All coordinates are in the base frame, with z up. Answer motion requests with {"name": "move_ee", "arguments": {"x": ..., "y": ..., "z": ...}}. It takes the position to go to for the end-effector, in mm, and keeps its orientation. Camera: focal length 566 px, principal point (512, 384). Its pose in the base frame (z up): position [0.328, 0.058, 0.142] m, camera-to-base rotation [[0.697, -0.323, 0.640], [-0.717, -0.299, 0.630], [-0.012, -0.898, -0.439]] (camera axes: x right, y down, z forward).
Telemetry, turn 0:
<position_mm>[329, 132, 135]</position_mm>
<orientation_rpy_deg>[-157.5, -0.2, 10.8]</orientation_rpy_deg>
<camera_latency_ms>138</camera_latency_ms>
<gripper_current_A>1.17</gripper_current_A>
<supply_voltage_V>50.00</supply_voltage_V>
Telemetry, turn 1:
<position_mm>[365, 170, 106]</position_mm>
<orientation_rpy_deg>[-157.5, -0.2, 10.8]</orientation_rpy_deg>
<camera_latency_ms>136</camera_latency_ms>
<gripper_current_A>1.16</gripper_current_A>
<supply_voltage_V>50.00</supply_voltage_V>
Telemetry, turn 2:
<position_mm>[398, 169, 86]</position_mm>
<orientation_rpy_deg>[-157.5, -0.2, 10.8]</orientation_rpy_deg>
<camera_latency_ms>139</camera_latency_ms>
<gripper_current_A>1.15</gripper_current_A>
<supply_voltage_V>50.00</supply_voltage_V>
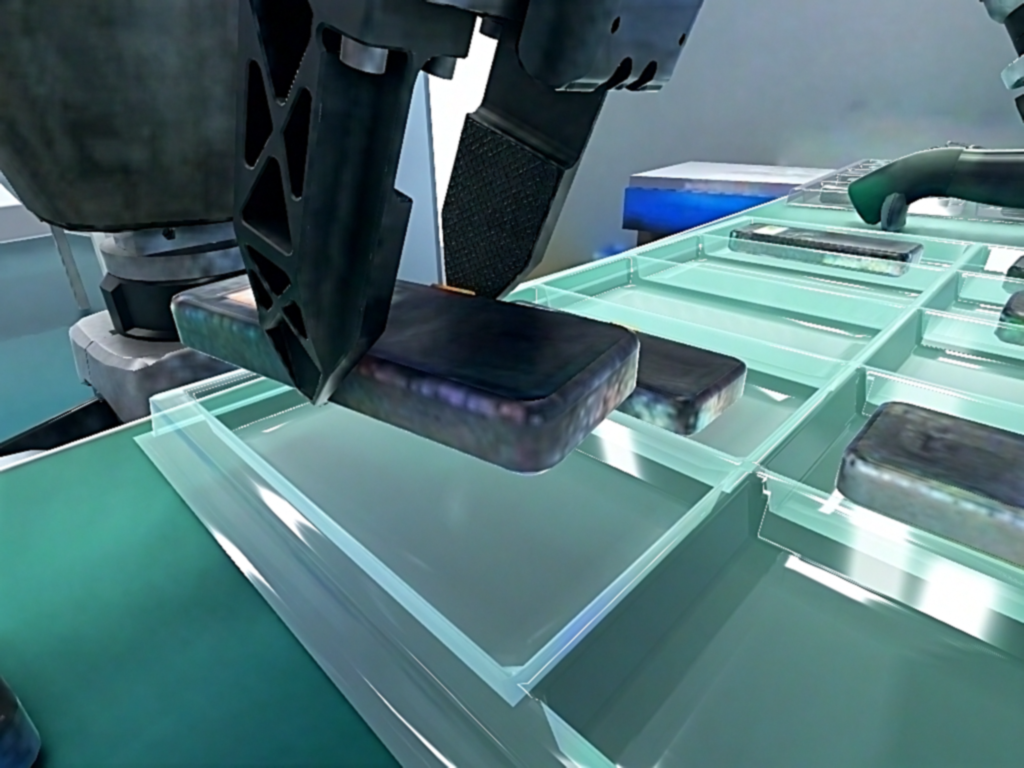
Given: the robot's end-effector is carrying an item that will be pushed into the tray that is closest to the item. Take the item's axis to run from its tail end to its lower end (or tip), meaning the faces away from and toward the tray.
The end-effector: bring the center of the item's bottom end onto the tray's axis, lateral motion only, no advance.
{"name": "move_ee", "arguments": {"x": 412, "y": 174, "z": 86}}
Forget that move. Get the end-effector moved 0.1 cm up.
{"name": "move_ee", "arguments": {"x": 398, "y": 169, "z": 87}}
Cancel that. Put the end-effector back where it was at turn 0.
{"name": "move_ee", "arguments": {"x": 329, "y": 132, "z": 135}}
